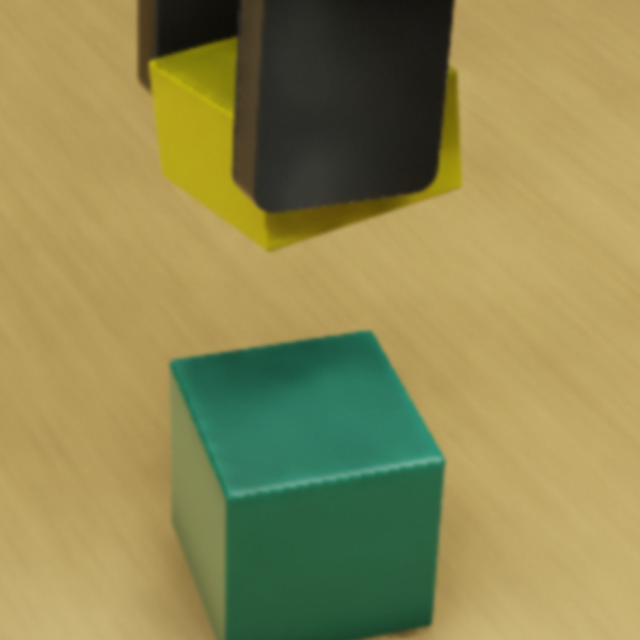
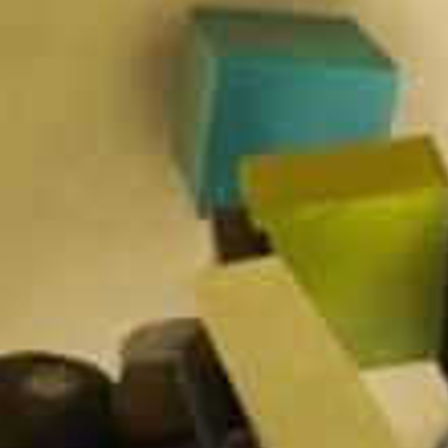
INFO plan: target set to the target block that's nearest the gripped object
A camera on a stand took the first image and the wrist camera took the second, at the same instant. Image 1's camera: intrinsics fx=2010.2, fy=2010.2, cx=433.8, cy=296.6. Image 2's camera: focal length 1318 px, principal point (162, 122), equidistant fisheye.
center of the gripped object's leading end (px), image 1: (310, 183)
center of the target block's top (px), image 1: (303, 407)
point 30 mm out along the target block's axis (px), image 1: (310, 198)
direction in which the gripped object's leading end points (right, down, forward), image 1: [0.04, 0.88, 0.48]
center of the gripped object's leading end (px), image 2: (342, 230)
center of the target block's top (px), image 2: (300, 145)
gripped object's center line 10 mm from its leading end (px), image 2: (354, 269)
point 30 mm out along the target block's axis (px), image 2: (355, 232)
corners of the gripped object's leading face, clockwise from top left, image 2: (238, 156), (432, 131), (437, 296), (256, 322)
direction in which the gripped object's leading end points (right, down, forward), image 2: [-0.04, -0.43, 0.90]
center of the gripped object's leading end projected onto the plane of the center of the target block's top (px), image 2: (287, 141)
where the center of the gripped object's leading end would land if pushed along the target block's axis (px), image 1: (303, 396)

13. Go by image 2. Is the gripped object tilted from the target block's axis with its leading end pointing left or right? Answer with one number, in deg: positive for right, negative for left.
7

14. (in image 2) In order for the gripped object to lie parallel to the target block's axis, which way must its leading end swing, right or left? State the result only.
left

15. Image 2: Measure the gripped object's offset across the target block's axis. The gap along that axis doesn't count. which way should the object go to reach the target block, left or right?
right

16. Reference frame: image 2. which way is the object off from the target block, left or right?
left

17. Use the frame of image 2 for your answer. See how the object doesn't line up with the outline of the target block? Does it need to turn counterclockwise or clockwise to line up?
clockwise

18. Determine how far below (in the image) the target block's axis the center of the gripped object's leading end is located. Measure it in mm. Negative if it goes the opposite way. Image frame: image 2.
-0.9

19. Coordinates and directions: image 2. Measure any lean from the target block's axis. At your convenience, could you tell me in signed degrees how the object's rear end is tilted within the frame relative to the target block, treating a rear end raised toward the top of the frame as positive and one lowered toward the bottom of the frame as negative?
-3°

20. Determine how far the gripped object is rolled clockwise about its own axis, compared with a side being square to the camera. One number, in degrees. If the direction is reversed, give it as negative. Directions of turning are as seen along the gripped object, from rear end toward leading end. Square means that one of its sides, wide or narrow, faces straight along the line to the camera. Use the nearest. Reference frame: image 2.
11
